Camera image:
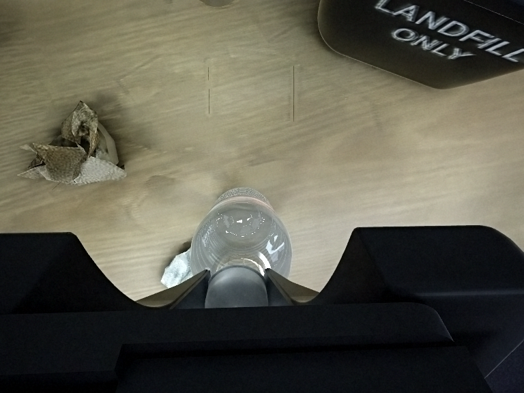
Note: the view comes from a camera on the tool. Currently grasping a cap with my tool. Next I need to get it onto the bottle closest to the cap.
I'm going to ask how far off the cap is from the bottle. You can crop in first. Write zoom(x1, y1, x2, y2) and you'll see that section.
zoom(190, 250, 290, 350)
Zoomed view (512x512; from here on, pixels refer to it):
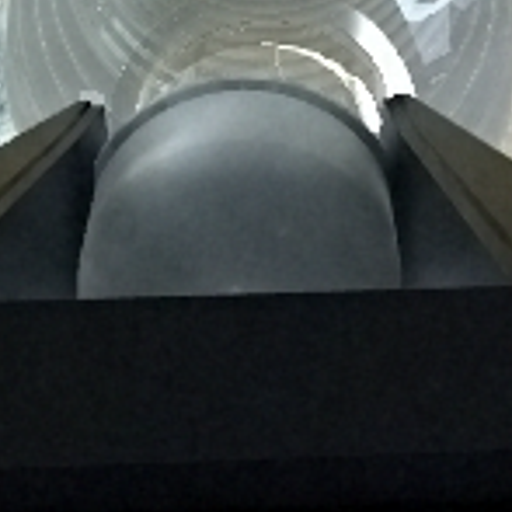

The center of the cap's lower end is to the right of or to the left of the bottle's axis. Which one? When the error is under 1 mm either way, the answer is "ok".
Left

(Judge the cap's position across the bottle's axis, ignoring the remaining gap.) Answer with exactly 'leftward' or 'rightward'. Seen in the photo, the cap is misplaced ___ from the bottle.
leftward

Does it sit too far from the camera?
Yes.

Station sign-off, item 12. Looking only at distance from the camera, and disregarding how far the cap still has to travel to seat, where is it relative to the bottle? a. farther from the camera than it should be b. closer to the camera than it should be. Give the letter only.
a

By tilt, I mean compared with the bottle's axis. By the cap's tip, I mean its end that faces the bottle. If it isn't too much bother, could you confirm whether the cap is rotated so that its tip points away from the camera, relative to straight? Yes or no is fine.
No

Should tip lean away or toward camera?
away
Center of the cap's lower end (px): (243, 227)
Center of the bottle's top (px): (263, 180)
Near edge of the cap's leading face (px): (247, 72)
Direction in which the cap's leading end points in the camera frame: [-0.06, -0.16, 0.99]
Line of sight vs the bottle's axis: 22°
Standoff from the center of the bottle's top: 4.7 mm
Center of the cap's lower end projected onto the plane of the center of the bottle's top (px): (244, 206)
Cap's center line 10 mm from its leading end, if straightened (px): (240, 279)
